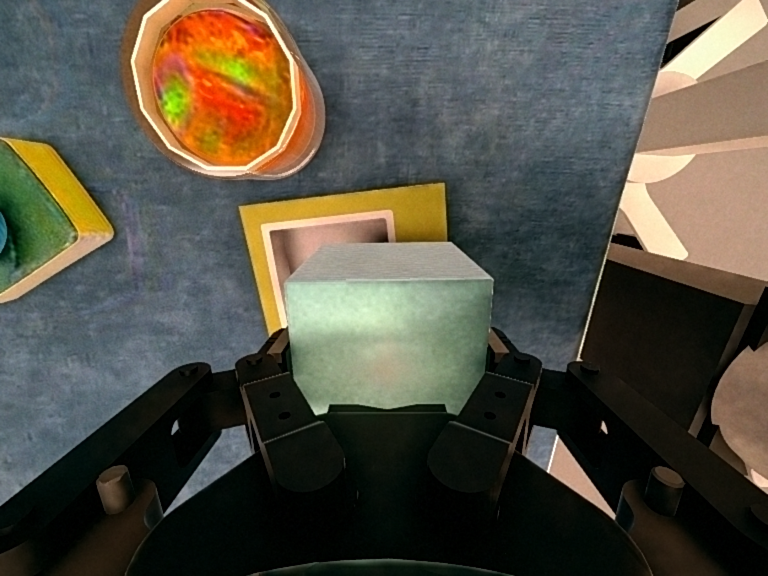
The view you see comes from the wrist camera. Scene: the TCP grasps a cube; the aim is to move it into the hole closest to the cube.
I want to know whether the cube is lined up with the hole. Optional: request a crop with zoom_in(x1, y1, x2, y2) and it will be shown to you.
zoom_in(200, 150, 530, 480)
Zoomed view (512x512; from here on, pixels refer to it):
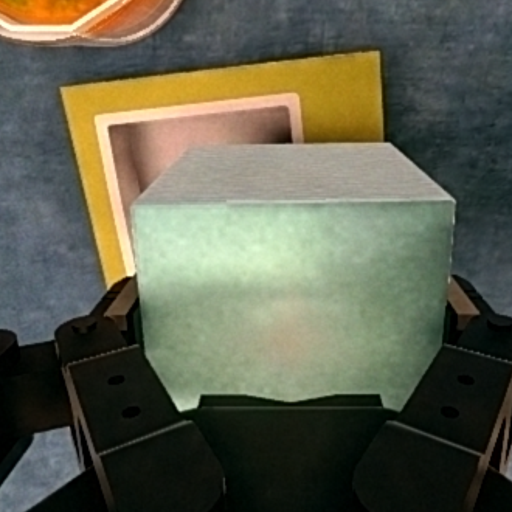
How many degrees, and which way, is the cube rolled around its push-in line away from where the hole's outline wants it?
5° clockwise.
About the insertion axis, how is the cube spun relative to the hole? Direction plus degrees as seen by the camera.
CW 5°
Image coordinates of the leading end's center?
(289, 240)
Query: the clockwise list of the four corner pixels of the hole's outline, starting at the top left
(104, 125), (288, 104), (307, 277), (141, 294)
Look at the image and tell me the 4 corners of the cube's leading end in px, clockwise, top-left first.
(186, 144), (391, 141), (382, 326), (199, 328)
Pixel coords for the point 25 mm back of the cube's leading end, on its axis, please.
(289, 267)
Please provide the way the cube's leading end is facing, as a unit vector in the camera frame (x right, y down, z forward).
[0.01, -0.29, 0.96]
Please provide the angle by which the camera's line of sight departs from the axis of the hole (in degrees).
18
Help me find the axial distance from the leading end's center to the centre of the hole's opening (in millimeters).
26
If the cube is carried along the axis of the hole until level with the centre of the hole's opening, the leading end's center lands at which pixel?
(289, 219)
